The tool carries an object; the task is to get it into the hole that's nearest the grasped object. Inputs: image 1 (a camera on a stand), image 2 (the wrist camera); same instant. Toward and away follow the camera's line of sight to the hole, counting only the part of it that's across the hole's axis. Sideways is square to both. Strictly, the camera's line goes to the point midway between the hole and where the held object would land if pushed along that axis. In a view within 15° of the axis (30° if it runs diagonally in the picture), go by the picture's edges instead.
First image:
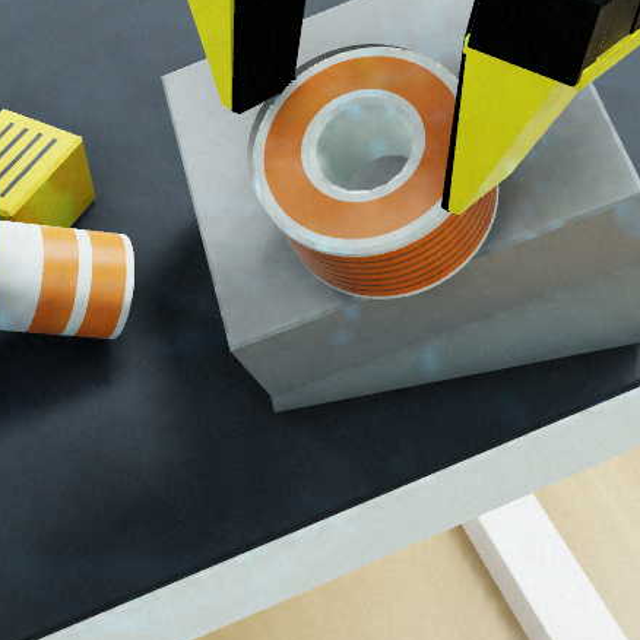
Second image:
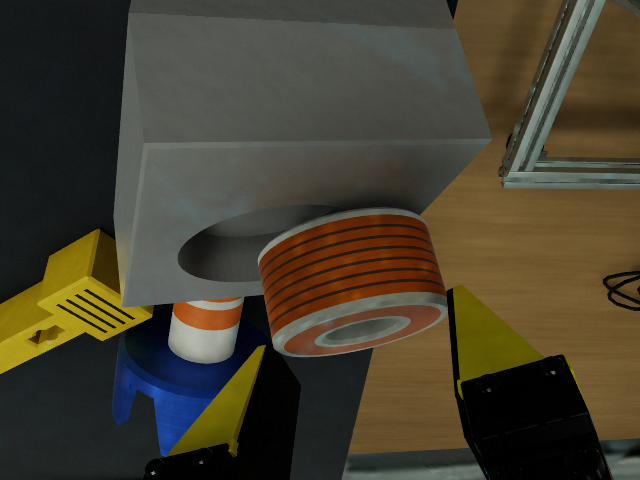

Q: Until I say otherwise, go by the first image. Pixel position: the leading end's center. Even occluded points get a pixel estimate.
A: (390, 198)
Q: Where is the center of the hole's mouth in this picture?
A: (354, 139)
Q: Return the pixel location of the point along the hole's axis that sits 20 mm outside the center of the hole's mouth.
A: (330, 91)
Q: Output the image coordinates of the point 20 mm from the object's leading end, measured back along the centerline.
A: (366, 152)
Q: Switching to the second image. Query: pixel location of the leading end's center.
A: (342, 244)
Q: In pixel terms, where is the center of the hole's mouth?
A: (273, 247)
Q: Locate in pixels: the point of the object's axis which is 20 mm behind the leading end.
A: (359, 318)
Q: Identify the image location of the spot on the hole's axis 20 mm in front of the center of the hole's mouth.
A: (287, 323)
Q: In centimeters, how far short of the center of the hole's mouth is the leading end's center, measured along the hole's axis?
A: 0.17 cm
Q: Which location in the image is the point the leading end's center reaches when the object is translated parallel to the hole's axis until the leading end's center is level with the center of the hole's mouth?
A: (340, 238)
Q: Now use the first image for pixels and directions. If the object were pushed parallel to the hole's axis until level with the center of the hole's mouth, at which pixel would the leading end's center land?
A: (392, 202)
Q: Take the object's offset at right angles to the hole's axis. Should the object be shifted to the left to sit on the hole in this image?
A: Yes
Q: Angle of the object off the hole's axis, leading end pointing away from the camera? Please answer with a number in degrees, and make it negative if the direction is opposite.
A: 1
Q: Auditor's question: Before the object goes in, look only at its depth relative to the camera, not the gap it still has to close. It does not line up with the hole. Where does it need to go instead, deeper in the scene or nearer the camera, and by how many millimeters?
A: Deeper in the scene, 17.5 mm
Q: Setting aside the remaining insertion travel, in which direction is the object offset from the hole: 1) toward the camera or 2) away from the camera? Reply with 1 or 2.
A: 1
